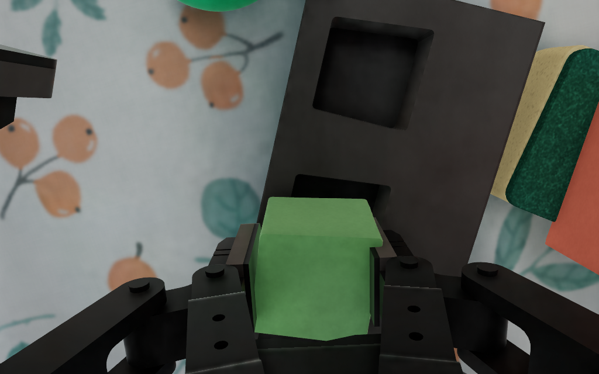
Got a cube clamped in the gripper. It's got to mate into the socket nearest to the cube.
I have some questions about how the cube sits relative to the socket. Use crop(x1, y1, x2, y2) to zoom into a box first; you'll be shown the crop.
crop(190, 70, 450, 330)
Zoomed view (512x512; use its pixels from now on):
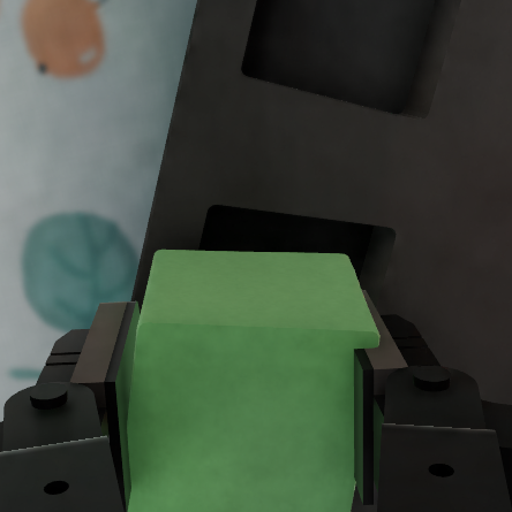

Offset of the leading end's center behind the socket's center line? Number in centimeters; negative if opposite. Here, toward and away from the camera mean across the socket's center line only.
+0.35

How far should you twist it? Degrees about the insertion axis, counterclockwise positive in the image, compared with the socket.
-6

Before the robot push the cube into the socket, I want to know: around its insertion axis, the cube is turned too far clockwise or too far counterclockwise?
Too far counterclockwise

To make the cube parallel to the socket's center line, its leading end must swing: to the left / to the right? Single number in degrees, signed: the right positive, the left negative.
0

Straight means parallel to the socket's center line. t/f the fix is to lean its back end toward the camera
true

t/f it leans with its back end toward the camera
false

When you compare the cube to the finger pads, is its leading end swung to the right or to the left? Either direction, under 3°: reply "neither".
neither

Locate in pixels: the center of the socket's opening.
(282, 298)

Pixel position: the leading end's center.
(241, 333)

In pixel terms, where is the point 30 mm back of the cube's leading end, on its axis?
(247, 402)

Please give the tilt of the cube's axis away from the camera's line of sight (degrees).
22°

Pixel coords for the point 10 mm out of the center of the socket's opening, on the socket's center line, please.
(286, 312)

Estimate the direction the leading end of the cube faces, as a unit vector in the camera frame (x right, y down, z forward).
[-0.01, -0.26, 0.96]

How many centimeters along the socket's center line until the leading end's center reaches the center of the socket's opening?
0.79 cm

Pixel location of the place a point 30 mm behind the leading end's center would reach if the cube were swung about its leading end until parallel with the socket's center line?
(244, 388)

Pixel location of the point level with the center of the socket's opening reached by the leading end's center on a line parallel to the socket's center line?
(240, 321)

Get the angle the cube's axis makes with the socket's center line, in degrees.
5°
